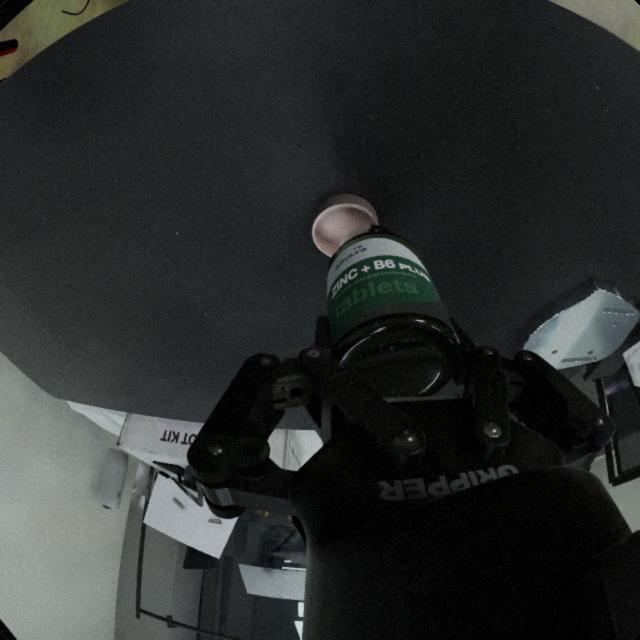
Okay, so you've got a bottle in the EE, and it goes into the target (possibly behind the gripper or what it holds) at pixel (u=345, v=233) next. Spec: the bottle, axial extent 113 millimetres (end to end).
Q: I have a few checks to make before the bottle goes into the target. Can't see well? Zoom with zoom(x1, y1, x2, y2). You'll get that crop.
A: zoom(200, 160, 490, 450)
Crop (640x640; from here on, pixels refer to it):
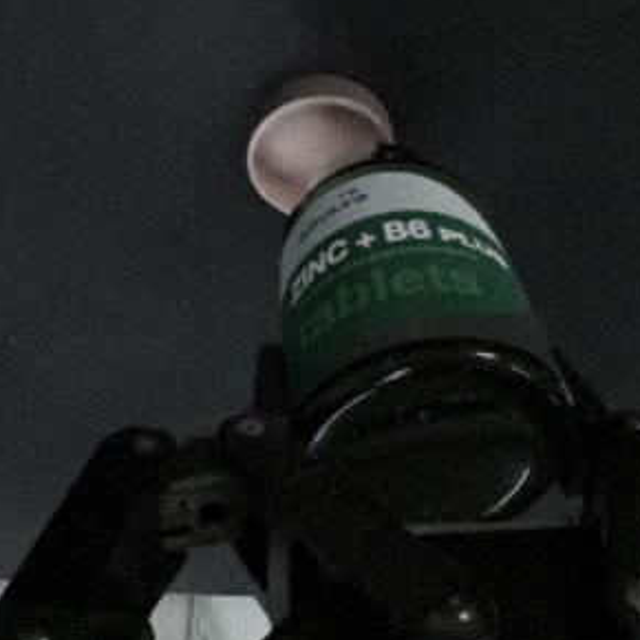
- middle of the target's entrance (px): (322, 162)
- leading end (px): (375, 207)
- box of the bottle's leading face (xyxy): [304, 142, 445, 267]
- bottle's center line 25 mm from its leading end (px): (385, 246)
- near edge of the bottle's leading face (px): (370, 142)
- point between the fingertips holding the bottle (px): (405, 370)
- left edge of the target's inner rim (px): (253, 169)
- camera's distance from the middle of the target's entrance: 24.4 cm
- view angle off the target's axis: 34°
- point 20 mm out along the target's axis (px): (323, 195)
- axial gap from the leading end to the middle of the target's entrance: 21.4 mm
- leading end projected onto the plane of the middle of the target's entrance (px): (370, 171)
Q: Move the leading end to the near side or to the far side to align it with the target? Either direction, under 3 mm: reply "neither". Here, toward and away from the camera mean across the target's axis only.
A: near side
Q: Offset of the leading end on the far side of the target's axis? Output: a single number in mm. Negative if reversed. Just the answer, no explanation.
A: 5.8
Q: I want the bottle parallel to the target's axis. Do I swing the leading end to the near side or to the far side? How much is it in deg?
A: 9° to the near side
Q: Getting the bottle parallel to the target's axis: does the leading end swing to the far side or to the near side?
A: near side
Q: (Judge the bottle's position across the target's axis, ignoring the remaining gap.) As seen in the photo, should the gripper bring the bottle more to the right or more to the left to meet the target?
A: It should bring it more to the left.
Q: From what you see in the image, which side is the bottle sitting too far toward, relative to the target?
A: The right
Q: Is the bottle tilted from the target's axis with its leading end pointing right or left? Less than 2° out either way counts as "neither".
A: left
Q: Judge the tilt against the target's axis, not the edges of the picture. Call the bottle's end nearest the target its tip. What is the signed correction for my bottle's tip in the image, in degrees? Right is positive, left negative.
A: 2°
